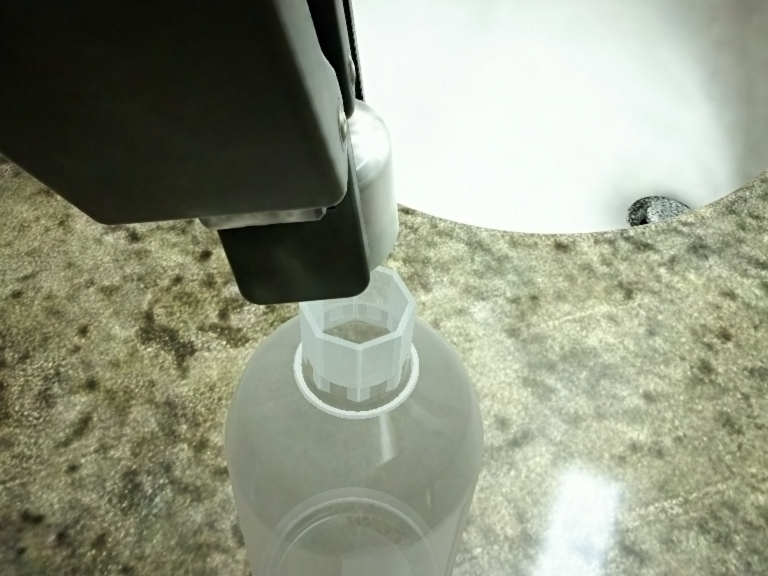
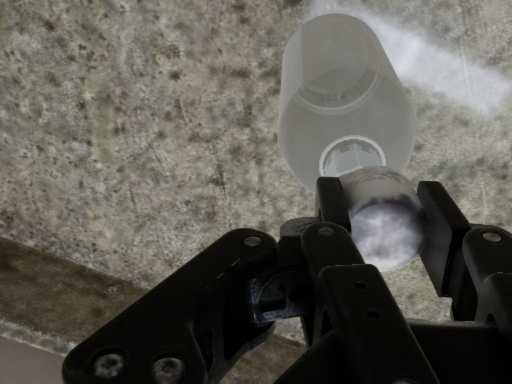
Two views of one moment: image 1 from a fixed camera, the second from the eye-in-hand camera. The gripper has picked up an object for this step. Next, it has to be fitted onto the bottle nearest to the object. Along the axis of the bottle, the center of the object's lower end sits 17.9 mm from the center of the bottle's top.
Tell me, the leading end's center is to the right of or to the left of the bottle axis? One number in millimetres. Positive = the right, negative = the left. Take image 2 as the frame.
4.6
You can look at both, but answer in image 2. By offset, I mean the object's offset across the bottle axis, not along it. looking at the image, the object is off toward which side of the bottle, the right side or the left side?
the right side
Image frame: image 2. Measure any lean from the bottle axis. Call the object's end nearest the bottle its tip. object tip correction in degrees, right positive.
2
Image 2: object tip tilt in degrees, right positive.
-2
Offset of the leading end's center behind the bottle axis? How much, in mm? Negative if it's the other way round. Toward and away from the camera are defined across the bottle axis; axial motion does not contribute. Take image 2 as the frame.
-5.6
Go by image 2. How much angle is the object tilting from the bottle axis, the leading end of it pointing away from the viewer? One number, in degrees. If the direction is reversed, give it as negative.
5
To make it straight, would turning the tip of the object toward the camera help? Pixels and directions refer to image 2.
Yes
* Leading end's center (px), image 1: (321, 230)
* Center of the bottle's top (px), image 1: (357, 302)
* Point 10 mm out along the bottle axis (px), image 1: (357, 269)
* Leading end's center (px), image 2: (373, 203)
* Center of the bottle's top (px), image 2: (357, 192)
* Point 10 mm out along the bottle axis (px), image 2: (360, 206)
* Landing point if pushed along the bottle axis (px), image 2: (367, 177)
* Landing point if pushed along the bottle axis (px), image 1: (324, 291)
